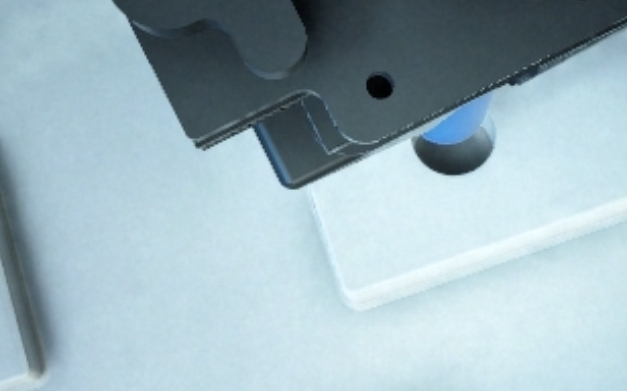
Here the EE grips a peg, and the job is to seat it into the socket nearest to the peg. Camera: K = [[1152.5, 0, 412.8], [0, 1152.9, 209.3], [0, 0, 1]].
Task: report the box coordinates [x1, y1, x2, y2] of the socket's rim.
[411, 94, 495, 174]
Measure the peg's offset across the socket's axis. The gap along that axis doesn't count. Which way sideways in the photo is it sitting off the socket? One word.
left
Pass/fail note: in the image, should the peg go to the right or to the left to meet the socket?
To the right
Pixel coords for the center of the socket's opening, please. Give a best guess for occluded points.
[453, 134]
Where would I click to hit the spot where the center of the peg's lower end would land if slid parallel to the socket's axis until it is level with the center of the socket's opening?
[446, 116]
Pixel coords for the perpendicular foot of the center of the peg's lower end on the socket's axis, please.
[453, 122]
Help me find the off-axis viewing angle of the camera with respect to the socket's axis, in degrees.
17
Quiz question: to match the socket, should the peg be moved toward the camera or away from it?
Toward it
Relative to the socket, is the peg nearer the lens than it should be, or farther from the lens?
Farther
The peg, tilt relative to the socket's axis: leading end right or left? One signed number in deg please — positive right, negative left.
-3
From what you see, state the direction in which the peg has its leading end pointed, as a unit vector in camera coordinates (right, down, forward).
[-0.01, 0.14, 0.99]
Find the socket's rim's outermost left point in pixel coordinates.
[411, 135]
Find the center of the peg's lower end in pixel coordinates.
[445, 104]
